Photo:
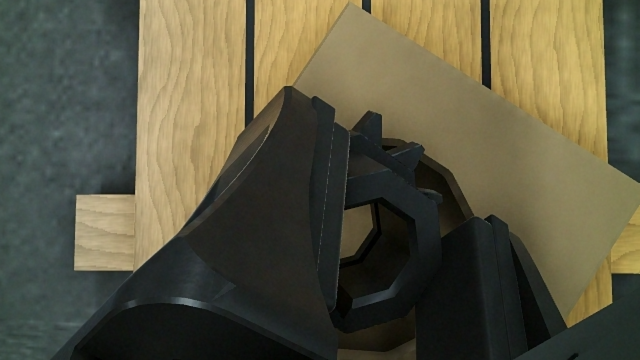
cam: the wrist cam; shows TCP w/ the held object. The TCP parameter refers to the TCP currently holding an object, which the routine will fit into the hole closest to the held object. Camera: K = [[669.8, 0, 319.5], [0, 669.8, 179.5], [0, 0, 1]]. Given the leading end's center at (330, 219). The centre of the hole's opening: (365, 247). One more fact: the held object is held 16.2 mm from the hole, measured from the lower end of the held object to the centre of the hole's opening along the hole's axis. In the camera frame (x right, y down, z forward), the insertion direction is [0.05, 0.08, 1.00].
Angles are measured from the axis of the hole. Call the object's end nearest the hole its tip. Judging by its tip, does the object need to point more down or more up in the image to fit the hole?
down
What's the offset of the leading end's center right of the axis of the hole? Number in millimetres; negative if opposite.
-9
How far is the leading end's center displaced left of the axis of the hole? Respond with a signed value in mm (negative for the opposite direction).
9
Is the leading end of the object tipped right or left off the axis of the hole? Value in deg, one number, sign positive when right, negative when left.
-20
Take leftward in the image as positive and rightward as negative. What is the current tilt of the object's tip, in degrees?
20°
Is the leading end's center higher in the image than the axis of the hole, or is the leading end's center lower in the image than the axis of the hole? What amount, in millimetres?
Higher, 7 mm
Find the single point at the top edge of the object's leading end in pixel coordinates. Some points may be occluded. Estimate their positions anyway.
(342, 104)
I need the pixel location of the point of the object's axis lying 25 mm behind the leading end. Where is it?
(365, 252)
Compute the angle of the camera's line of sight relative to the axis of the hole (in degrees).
1 degree
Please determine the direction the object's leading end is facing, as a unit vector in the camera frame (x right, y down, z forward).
[-0.30, -0.23, 0.93]
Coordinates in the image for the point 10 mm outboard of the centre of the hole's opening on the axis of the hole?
(365, 247)
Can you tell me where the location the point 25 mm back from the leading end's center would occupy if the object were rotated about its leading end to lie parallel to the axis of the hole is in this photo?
(326, 217)
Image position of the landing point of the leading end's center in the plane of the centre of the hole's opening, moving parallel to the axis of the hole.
(332, 220)
